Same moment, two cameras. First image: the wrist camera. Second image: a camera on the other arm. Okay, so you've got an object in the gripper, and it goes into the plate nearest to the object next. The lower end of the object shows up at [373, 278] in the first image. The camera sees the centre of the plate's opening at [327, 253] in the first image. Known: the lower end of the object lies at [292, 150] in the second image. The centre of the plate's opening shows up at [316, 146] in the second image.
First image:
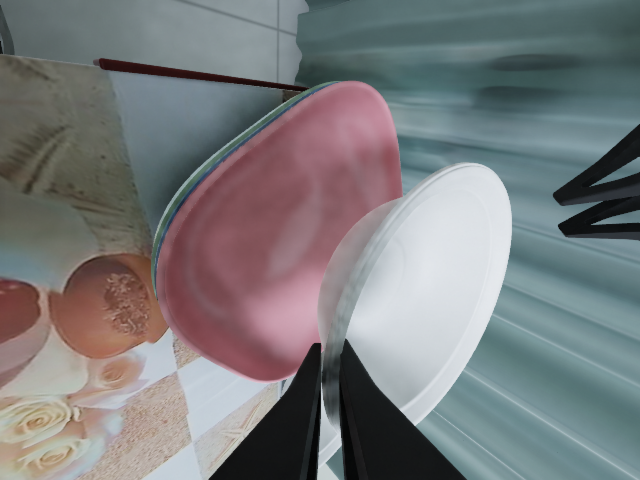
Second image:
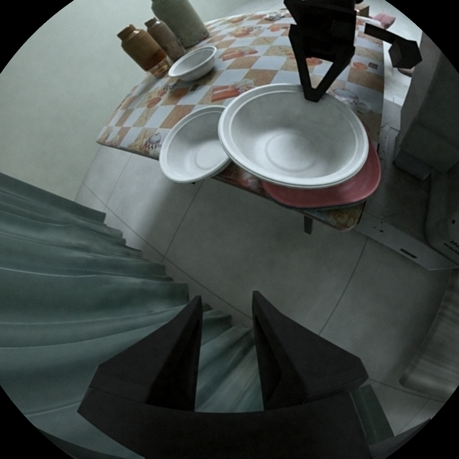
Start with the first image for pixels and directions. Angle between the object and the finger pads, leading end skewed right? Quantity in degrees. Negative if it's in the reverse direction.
-38.1

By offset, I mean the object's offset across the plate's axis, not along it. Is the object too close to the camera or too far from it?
Too far

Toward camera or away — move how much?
32 mm toward the camera.

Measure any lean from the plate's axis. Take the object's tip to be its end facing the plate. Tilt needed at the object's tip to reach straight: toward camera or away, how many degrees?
Toward, 11.9°

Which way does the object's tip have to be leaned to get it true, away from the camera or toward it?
Toward

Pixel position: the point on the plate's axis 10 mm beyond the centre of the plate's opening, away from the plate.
[342, 261]

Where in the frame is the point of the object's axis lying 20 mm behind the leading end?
[401, 293]

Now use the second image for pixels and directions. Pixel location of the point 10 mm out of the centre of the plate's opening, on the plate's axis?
[316, 141]

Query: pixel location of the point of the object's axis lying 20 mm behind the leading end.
[293, 137]

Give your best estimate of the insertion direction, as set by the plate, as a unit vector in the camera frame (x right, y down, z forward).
[0.38, 0.21, 0.90]

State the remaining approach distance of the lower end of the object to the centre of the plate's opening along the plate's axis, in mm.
16 mm

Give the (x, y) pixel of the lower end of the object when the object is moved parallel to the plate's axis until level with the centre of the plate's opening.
[293, 158]

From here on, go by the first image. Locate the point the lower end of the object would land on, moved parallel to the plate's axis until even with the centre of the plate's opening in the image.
[352, 267]
